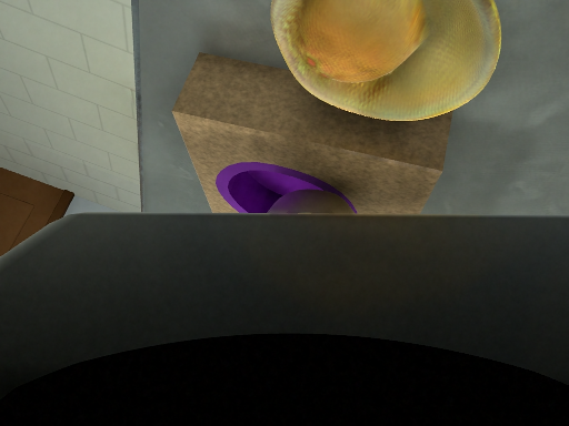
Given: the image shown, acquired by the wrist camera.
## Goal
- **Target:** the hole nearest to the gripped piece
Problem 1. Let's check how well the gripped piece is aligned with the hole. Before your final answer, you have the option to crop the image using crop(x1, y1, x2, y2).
crop(150, 50, 460, 360)
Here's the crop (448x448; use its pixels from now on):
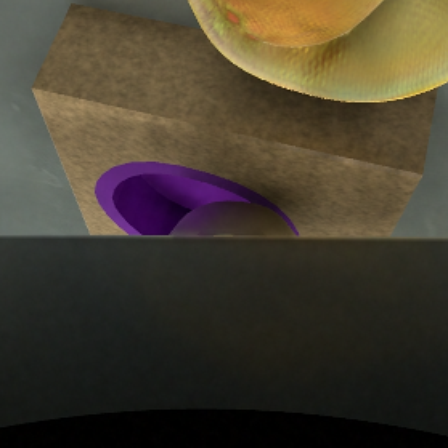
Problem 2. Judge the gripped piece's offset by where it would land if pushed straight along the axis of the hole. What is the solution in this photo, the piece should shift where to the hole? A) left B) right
A
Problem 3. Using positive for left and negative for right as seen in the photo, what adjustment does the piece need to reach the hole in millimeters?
+11 mm
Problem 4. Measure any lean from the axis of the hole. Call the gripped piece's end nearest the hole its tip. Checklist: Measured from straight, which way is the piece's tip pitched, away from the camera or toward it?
The tip is pitched 21.7° away from the camera.
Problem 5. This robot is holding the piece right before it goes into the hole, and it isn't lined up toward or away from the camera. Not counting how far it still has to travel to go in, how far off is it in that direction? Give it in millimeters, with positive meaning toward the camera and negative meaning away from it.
+14 mm
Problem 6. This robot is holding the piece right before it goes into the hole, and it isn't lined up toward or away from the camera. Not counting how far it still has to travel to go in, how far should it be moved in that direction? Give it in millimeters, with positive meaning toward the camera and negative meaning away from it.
-14 mm
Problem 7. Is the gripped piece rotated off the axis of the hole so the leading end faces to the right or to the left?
left
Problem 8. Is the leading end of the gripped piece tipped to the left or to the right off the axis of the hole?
left
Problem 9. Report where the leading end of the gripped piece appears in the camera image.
(231, 243)
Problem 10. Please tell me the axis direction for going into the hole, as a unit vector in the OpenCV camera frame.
[0.28, -0.87, 0.40]
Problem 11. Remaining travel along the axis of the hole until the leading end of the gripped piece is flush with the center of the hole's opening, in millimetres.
9 mm
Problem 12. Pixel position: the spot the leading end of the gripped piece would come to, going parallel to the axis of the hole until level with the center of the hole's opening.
(240, 212)
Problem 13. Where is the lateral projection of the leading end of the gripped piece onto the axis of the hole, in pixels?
(185, 251)
